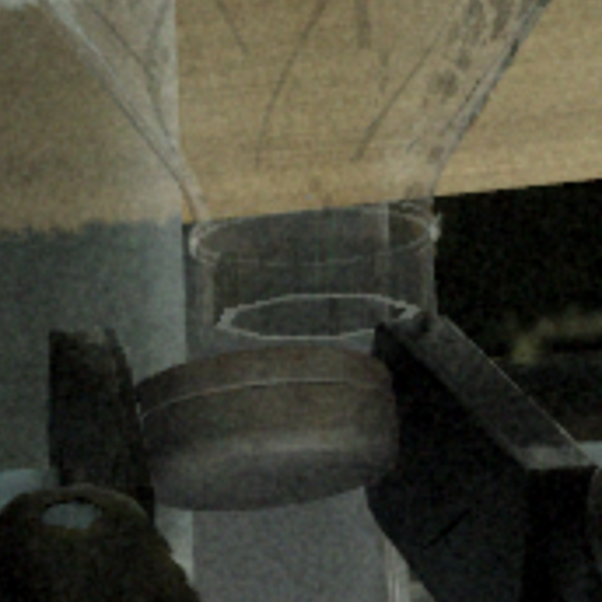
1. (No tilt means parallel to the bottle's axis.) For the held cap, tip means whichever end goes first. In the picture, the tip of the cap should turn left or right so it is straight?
right
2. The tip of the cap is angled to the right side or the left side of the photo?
It is angled to the left side.
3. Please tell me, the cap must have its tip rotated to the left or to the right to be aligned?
To the right.
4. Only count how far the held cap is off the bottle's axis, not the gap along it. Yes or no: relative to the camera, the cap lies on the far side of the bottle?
No
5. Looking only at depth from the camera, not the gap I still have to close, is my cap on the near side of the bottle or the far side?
It's on the near side.
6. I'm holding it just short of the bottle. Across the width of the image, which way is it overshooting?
To the left.
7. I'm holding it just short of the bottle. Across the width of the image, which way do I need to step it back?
To the right.
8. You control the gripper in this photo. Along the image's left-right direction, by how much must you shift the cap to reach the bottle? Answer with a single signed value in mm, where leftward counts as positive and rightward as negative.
-6 mm
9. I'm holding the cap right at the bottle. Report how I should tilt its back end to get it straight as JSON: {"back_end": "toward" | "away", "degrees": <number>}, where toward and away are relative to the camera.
{"back_end": "away", "degrees": 6}
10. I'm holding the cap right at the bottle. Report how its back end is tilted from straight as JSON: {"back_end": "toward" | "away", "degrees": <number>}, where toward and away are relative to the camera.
{"back_end": "toward", "degrees": 6}
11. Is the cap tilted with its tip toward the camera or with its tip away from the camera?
It's tilted 6° with its tip away from the camera.
